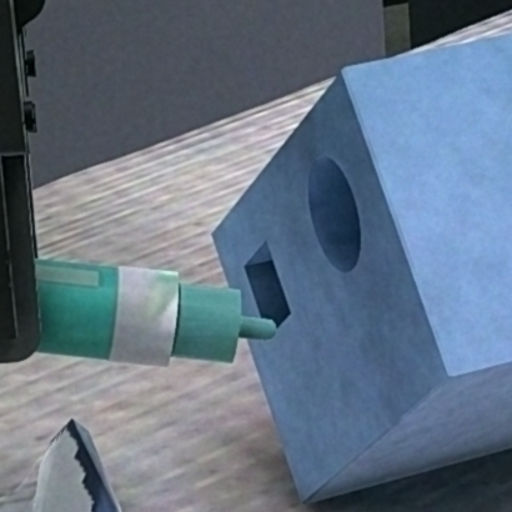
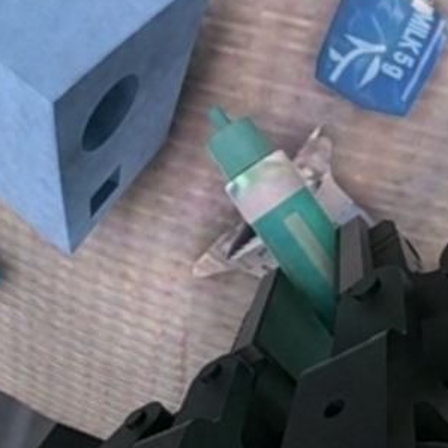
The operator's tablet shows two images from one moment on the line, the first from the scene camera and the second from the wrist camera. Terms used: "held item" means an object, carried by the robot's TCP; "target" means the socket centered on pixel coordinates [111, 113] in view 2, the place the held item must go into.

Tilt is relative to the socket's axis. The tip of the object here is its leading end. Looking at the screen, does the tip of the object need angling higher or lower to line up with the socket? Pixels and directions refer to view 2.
Lower
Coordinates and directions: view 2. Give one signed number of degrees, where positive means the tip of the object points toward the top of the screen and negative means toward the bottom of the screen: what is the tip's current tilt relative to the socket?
22.7
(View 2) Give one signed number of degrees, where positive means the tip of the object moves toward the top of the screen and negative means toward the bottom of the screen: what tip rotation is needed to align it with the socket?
-22.7
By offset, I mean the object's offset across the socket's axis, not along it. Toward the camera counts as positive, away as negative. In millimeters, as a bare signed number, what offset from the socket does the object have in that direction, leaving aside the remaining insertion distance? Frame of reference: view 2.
-11.1
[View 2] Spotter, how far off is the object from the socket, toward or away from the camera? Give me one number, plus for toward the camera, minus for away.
-11.1 mm
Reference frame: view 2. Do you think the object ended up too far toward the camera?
No
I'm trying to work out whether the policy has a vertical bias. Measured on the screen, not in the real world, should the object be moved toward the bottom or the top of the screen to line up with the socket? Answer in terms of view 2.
Bottom
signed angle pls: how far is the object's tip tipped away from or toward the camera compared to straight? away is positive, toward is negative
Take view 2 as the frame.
+6.4°
